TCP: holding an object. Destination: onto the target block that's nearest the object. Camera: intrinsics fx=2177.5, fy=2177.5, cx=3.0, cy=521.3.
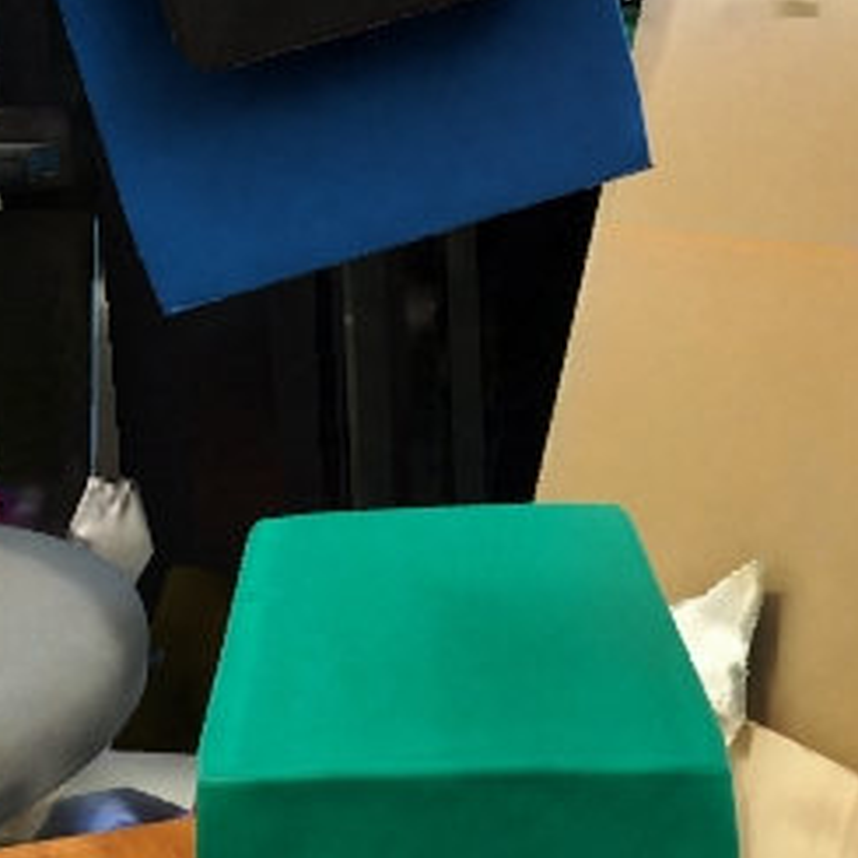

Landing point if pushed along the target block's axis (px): [412, 611]
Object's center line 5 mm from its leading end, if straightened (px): [393, 118]
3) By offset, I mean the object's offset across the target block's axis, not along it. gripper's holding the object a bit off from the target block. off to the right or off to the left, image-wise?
to the left
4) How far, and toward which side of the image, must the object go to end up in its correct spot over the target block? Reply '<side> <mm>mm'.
right 2.1mm
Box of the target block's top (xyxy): [183, 497, 750, 771]
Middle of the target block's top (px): [445, 609]
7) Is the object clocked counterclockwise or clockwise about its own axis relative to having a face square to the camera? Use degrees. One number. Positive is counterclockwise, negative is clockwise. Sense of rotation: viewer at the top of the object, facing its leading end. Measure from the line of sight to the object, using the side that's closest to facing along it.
-1
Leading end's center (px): [396, 199]
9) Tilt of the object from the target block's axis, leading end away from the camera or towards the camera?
Away
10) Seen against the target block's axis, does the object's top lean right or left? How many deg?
14 deg left
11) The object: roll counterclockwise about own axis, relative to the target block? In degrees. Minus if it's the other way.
0
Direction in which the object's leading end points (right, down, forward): [0.32, 0.91, 0.25]
